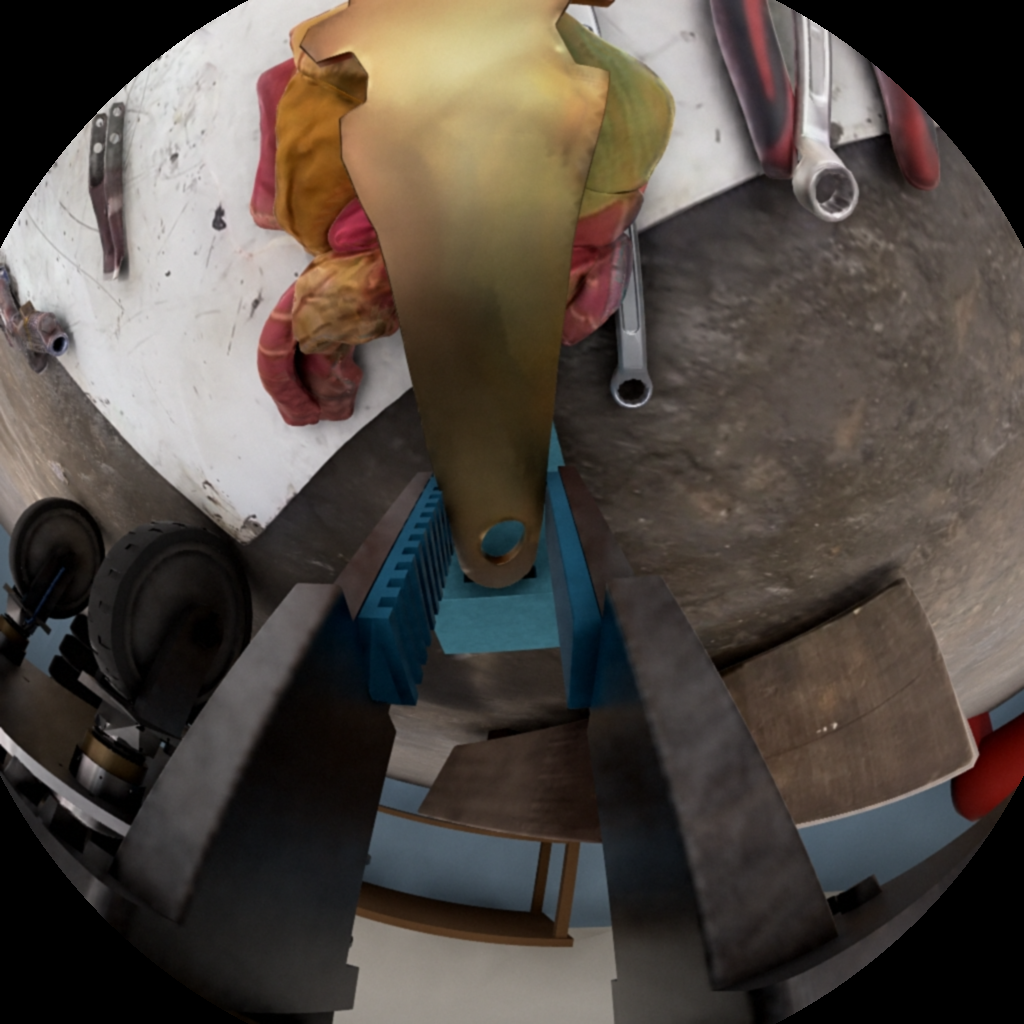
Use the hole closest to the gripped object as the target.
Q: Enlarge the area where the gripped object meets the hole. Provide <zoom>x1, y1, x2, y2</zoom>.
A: <zoom>350, 370, 720, 740</zoom>
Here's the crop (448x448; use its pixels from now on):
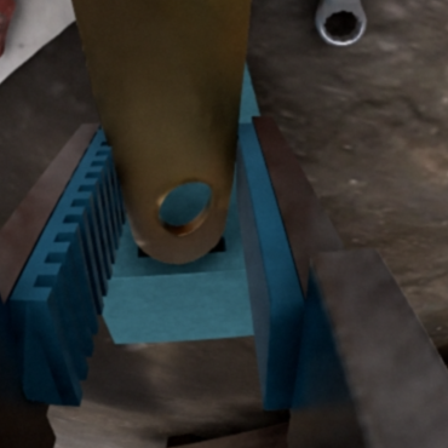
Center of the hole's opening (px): [181, 247]
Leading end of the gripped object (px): [181, 259]
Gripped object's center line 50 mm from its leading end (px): [161, 54]
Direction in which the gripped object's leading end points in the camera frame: [0.04, 0.71, 0.70]
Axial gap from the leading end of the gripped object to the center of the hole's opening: 2.6 mm
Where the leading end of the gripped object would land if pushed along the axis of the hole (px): [182, 266]
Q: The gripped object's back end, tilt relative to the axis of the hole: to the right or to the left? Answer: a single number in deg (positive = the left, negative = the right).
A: -1
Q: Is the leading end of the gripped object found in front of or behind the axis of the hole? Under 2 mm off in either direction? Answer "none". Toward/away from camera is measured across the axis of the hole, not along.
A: In front
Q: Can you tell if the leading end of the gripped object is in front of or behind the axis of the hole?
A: In front
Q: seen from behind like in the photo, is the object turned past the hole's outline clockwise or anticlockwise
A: anticlockwise
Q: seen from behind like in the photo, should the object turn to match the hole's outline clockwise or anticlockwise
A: clockwise
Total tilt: 1°
